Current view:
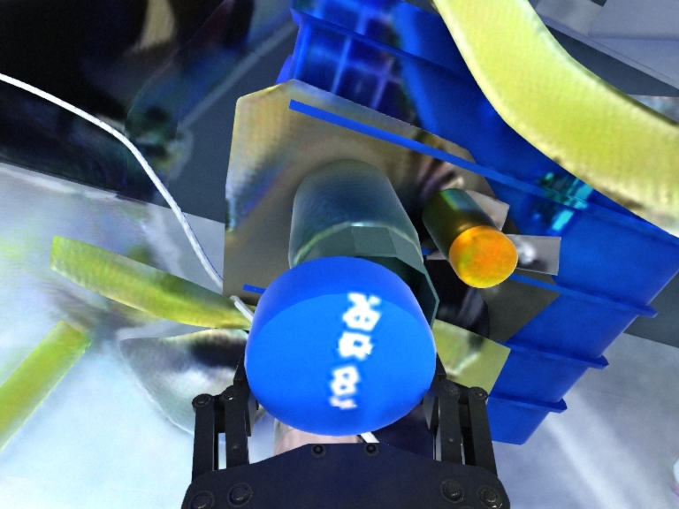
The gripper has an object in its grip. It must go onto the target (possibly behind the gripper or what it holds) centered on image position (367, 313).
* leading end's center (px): (337, 329)
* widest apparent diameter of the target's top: 142 px
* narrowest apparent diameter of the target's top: 110 px
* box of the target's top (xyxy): [296, 252, 437, 364]
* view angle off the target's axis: 40°
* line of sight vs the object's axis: 37°
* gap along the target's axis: 10.1 mm
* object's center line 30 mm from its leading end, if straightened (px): (343, 384)
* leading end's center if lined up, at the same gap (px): (370, 328)
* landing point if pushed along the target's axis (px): (336, 315)

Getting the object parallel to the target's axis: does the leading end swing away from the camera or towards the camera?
towards

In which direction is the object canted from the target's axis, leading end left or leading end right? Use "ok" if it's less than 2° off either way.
ok

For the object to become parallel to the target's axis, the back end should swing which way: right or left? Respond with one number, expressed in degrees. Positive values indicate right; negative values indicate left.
1

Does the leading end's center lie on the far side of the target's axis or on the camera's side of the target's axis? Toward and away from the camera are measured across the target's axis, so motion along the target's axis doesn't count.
camera's side

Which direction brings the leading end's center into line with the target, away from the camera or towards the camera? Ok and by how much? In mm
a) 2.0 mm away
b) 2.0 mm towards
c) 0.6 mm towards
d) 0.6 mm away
a
